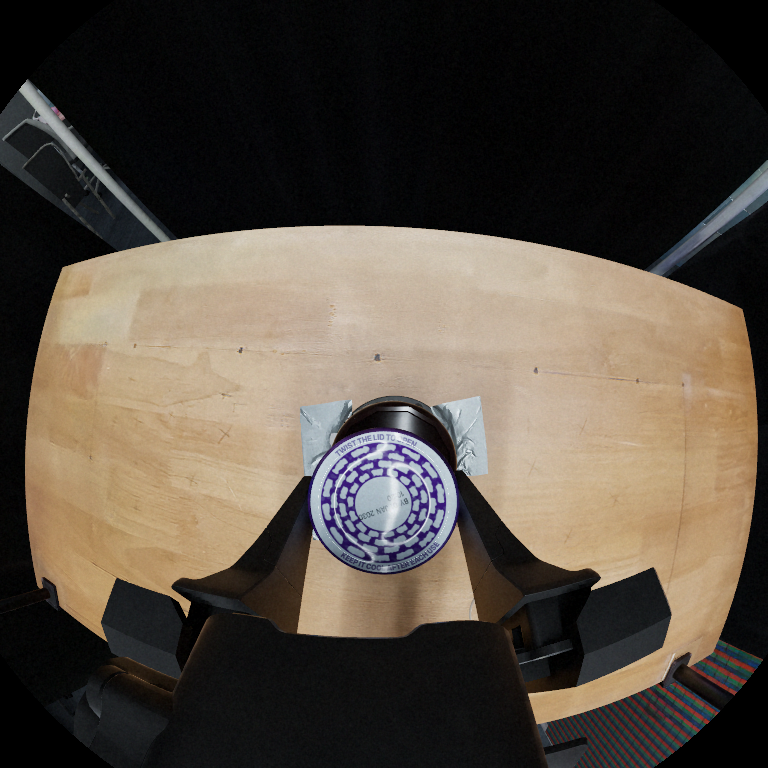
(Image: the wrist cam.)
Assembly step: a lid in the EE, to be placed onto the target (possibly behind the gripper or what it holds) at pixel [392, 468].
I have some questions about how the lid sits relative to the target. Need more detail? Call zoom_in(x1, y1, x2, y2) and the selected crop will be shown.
zoom_in(230, 350, 510, 630)
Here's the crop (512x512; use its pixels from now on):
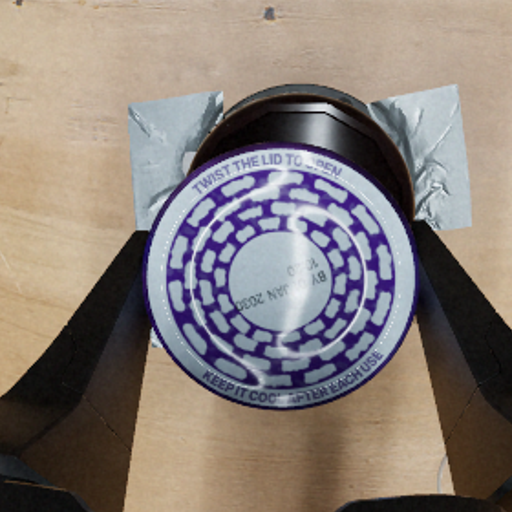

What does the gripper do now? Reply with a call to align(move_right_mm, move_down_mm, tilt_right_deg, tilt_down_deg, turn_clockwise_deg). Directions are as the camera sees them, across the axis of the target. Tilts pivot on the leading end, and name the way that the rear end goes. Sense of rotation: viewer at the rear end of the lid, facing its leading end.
align(3.7, -14.1, 0, 1, 0)
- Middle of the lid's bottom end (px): (281, 276)
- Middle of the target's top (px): (296, 216)
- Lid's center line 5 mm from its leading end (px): (280, 279)
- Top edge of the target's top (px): (296, 101)
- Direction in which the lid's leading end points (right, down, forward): [0.03, 0.19, 0.98]
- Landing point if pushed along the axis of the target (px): (282, 270)
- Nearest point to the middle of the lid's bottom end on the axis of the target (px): (296, 219)
